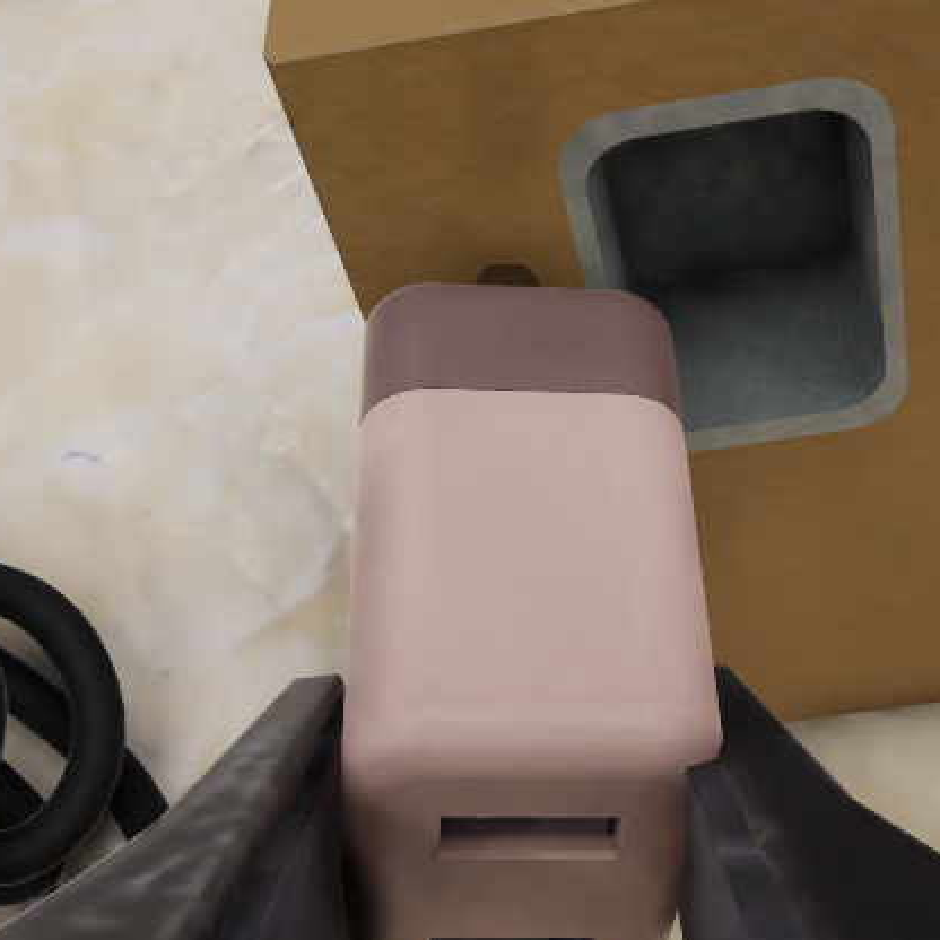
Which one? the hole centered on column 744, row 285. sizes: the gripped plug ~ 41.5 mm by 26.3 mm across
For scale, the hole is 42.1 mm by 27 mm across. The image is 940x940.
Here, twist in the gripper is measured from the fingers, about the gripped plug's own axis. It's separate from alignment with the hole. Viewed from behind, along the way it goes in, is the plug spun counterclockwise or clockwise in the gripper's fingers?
clockwise

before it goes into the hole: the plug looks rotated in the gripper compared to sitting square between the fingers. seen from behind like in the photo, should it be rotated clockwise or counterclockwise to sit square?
counterclockwise

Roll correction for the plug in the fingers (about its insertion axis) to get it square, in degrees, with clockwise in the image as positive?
-7°

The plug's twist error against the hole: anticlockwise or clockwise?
The twist error is clockwise.

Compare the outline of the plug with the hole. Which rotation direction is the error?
Clockwise

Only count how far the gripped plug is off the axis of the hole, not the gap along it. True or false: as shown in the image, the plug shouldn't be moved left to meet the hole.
True

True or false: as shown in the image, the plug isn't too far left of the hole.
False
